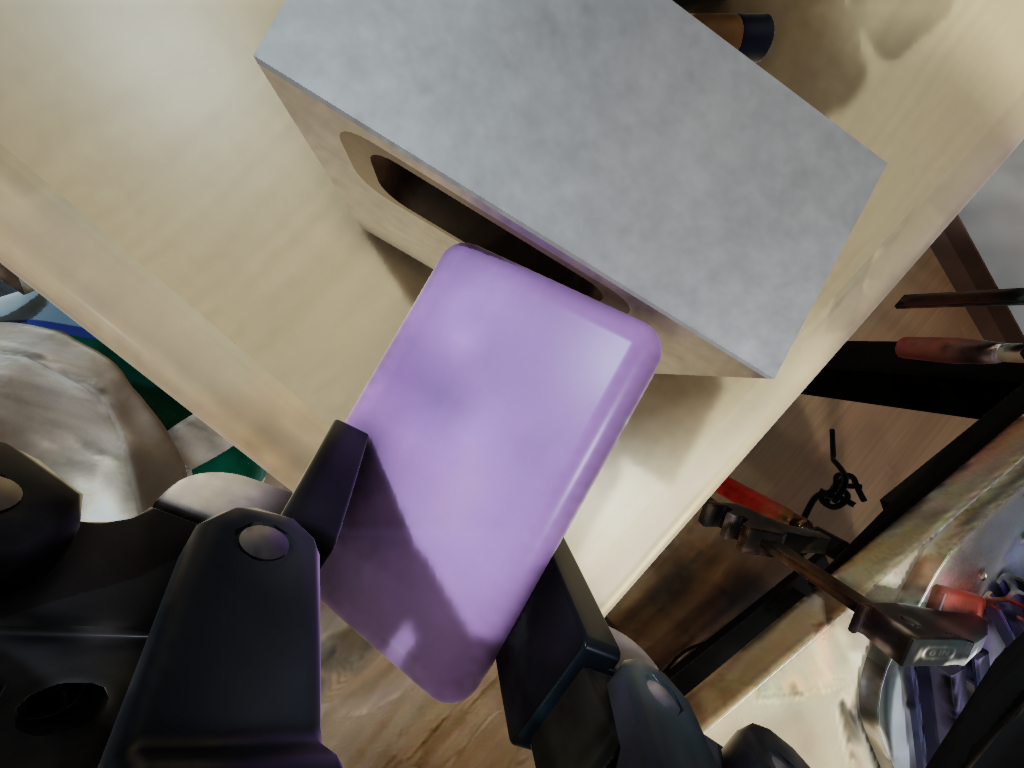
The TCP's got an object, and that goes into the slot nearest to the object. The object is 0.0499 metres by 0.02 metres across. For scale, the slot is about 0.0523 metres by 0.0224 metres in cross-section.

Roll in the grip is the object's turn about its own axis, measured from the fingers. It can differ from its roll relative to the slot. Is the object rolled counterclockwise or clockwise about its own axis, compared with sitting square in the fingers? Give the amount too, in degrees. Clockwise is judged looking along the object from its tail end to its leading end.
34.2° counterclockwise
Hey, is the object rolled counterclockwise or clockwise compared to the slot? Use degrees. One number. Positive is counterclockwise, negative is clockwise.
+25.7
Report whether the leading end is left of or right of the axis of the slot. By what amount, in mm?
18 mm right
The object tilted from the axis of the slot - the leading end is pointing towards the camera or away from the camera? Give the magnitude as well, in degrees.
0.2° towards
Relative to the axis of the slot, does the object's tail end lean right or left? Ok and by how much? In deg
1.0° left
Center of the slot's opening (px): (488, 240)
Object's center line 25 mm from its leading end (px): (500, 394)
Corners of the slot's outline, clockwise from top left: (364, 143), (612, 295), (578, 310), (382, 193)
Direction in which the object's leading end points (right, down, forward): [0.50, -0.87, 0.03]
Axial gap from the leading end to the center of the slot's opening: 2 mm
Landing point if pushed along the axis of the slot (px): (564, 281)
